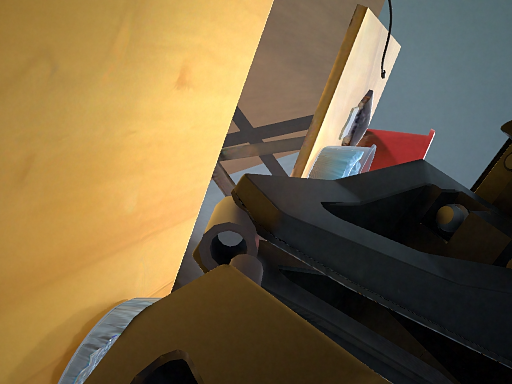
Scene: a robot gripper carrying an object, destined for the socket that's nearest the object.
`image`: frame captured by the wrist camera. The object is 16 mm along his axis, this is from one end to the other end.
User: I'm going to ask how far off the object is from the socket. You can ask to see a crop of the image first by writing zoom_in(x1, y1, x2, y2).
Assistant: zoom_in(180, 180, 320, 320)
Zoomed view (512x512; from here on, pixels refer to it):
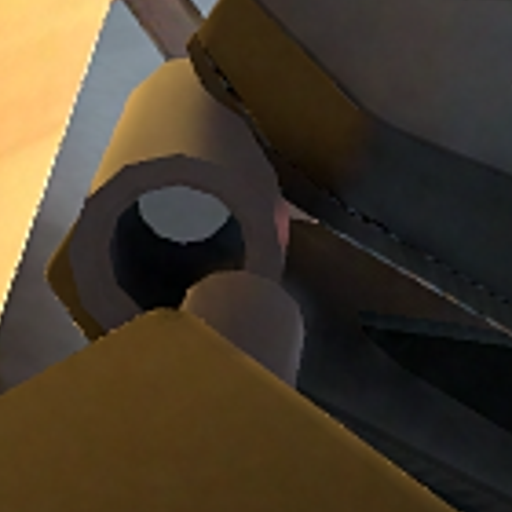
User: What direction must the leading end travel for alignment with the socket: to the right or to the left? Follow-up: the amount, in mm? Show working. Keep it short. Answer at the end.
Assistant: Leading end at (241,322), socket at (176,258)
Gap along the axis ≈ 7.7 mm
Pushed straight in, it lands at (250,264)
Its miss has a component of 74.0 px to the right
Scale that way ≈ 25.25 px/mm
Offset = 74.0 / 25.25 = 2.9 mm
Final answer: left, 2.9 mm
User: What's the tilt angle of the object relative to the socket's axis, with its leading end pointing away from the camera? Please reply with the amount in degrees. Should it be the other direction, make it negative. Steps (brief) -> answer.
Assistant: Leading end at (241,322)
10 mm back along its center line: (187,505)
If it were straight, that would be at (227,416)
The difference has a component of 102.6 px further from the camera
At about 29.67 px/mm, that's 102.6 / 29.67 = 3.5 mm
Its tail end leans asin(3.5 / 10) = 20° that way, so its leading end points nearer to the camera
Final answer: -20
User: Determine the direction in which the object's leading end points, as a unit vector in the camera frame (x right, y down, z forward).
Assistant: [0.16, -0.48, 0.86]
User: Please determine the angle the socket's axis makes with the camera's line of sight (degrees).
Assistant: 16 deg
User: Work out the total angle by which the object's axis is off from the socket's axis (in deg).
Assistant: 21 deg
